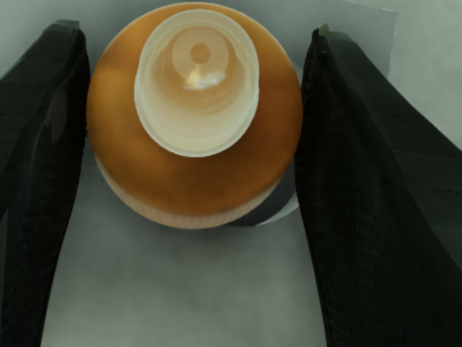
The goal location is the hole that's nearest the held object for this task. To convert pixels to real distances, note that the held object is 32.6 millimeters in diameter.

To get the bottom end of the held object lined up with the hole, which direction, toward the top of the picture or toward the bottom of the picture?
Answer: Up
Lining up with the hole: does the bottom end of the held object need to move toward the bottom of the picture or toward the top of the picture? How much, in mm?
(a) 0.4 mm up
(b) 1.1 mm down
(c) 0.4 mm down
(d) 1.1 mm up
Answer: d
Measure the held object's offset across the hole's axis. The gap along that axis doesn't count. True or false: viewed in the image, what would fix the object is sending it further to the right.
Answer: True
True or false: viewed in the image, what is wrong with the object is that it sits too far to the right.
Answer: False
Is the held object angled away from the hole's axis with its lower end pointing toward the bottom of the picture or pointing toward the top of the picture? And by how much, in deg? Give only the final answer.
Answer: 1.3° down
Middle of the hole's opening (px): (240, 130)
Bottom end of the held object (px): (192, 122)
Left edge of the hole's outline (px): (149, 130)
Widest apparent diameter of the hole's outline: 186 px
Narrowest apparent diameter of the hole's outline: 180 px
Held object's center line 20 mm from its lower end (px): (194, 96)
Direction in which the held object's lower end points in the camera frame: [-0.01, 0.35, 0.94]
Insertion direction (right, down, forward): [-0.02, 0.33, 0.94]
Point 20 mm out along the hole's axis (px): (250, 112)
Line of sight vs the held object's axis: 10.0°
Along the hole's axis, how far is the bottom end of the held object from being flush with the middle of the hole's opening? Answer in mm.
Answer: Can't tell exactly from nearly end-on: probably 10 to 25 mm. A side view would settle it.
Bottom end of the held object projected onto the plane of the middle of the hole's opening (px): (190, 137)
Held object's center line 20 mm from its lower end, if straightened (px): (195, 99)
